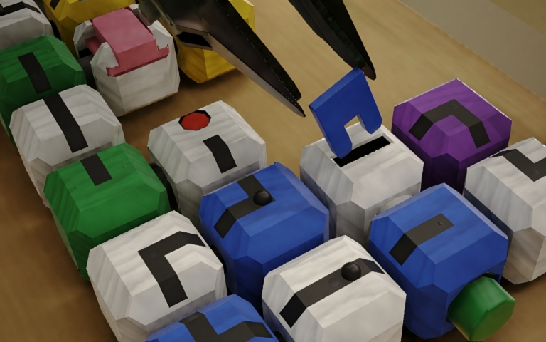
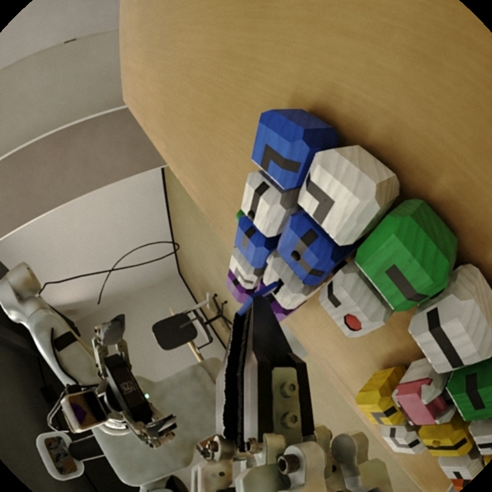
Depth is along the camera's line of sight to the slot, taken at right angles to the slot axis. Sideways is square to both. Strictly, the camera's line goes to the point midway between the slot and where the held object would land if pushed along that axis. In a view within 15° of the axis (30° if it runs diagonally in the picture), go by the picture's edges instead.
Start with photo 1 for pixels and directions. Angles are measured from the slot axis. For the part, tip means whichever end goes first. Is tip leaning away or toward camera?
away
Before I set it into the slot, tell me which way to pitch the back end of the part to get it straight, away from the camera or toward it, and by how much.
Away from the camera by 9°
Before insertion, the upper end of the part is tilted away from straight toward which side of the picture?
Left
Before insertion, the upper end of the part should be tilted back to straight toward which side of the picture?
Right
